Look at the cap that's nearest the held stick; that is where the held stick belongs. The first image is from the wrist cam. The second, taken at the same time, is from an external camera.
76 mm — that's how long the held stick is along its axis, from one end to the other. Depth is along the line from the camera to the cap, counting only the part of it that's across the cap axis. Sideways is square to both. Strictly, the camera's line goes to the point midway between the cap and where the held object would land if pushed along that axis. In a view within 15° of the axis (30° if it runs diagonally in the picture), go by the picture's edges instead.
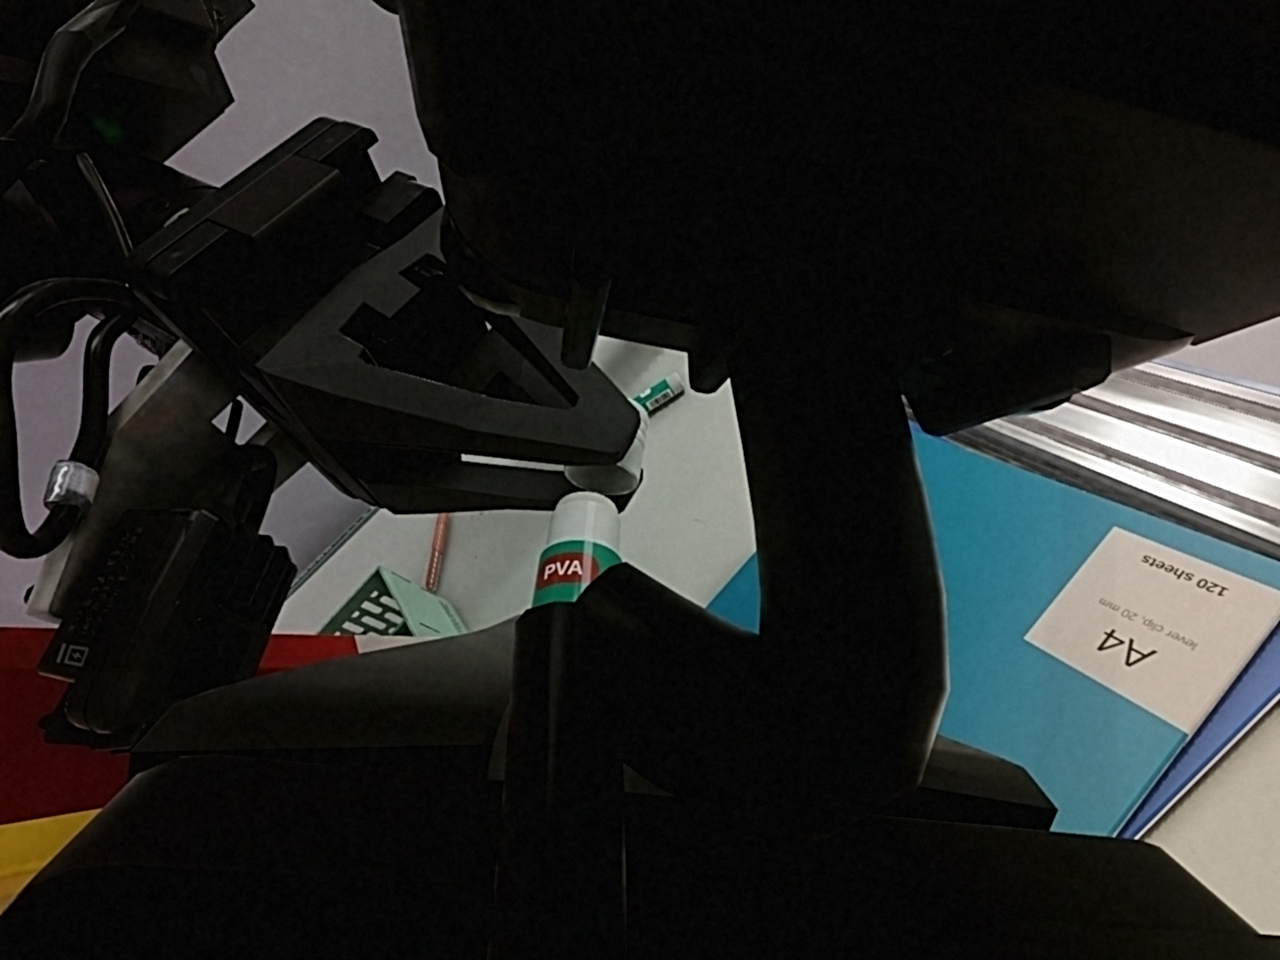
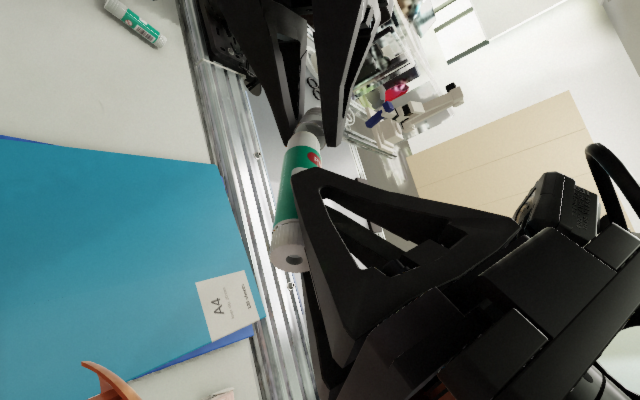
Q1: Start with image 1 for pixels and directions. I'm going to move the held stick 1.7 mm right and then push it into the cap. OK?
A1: Not yet. Swing the held stick's back end 5° left and 15° away from the camera, pivoting on its leading end. Then make that move, and guide it straight in.
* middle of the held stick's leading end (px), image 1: (587, 510)
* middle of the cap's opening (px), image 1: (601, 477)
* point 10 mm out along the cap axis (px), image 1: (593, 511)
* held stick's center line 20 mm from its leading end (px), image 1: (579, 578)
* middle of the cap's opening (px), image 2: (310, 137)
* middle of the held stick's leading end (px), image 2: (304, 142)
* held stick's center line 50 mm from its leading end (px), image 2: (298, 210)
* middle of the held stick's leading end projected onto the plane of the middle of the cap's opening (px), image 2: (309, 134)
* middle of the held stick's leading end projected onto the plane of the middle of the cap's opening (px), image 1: (594, 476)
